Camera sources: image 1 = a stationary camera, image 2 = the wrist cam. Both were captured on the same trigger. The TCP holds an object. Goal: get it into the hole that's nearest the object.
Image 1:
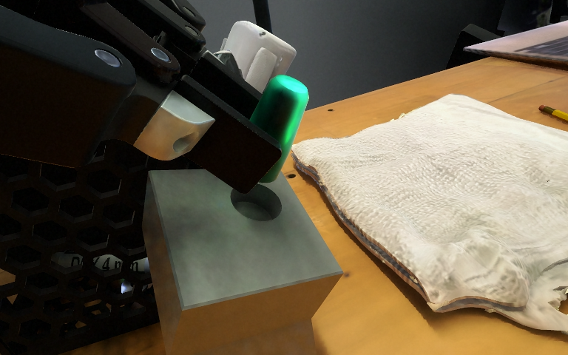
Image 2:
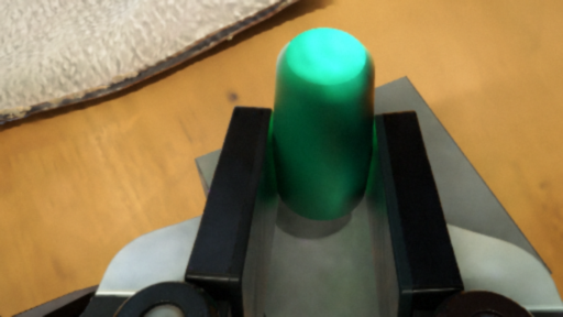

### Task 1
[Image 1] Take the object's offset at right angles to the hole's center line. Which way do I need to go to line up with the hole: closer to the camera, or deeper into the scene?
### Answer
Deeper into the scene.

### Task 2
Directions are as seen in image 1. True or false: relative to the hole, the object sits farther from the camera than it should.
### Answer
False

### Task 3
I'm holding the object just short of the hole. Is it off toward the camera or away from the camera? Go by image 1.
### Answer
It's off toward the camera.

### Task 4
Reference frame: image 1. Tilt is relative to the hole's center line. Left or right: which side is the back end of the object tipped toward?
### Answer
Right

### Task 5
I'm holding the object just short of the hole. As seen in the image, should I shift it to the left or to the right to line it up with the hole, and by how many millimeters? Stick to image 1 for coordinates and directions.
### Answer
To the right, 4.7 mm

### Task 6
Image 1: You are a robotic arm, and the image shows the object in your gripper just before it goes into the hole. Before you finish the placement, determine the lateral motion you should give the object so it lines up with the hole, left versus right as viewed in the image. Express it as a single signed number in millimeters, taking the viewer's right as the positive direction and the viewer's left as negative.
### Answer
+4.7 mm
